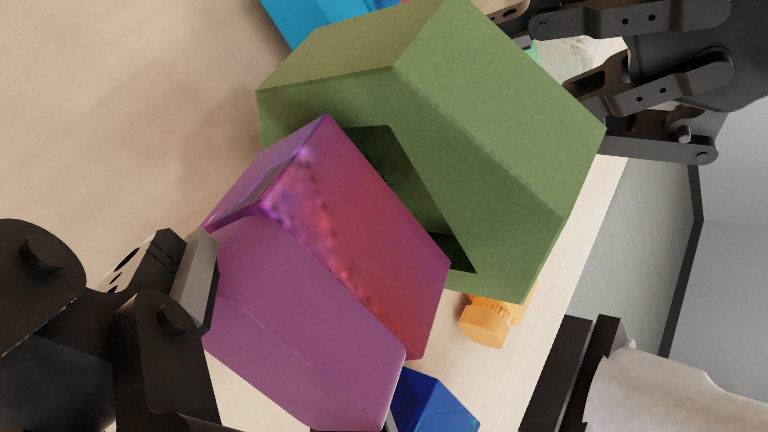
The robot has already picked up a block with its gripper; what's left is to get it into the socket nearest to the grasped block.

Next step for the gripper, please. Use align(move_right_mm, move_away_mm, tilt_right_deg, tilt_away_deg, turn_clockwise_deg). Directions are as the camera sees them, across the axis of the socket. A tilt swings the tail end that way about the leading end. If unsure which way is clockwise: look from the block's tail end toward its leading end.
align(9.5, 0.1, -6, 15, 12)
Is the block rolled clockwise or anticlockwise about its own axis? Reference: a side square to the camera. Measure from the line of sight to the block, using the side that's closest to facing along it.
clockwise
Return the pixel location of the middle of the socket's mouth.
[395, 205]
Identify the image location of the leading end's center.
[358, 207]
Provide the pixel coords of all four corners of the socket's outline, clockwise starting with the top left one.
[305, 130], [388, 124], [477, 274], [400, 260]
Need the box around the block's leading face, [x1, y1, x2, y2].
[259, 110, 453, 279]
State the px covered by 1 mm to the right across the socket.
3.1
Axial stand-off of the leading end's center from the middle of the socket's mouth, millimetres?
8.1 mm
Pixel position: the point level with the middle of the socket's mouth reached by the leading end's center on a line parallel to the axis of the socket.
[371, 188]
